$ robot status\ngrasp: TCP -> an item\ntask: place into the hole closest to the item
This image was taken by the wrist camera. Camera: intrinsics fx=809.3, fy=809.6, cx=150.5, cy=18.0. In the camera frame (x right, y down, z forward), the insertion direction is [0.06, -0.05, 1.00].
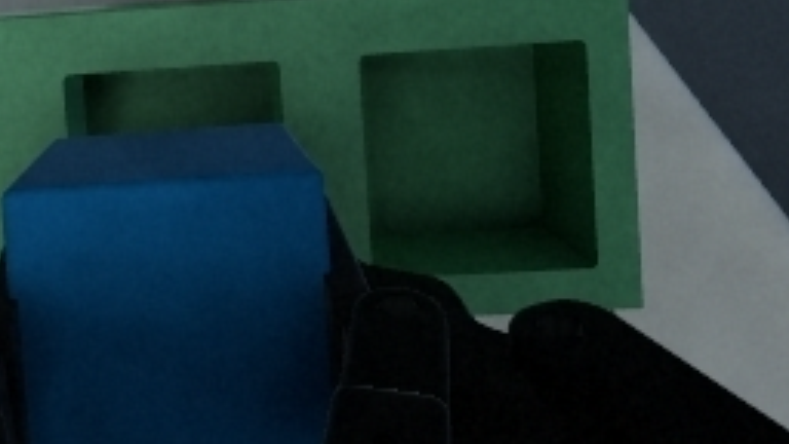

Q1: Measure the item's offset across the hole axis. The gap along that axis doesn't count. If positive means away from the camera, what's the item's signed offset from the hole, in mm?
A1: +10.7 mm
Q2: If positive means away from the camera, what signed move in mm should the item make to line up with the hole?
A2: -10.7 mm
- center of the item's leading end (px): [176, 248]
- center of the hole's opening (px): [178, 179]
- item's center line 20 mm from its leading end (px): [175, 280]
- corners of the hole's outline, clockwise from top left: [62, 75], [279, 60], [294, 283], [79, 294]
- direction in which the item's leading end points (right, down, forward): [0.04, -0.02, 1.00]
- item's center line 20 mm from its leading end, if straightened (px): [173, 283]
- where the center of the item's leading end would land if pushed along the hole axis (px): [178, 225]
